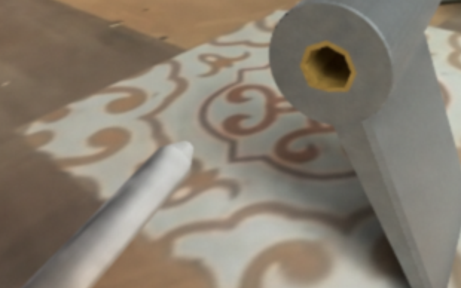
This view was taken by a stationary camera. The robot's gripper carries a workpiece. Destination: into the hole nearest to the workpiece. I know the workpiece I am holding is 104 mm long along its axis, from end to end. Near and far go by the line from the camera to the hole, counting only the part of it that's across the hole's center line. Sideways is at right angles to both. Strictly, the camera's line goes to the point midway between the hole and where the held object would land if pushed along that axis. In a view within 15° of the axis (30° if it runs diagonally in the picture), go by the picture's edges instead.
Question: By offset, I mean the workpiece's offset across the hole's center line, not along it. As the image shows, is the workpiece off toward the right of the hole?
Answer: No
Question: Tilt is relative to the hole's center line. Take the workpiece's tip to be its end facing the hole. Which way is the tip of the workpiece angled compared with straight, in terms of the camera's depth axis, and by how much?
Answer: Toward the camera, 2°
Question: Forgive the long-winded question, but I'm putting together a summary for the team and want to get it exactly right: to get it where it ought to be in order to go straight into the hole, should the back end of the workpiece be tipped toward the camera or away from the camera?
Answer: Toward
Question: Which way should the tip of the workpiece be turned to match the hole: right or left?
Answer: Right
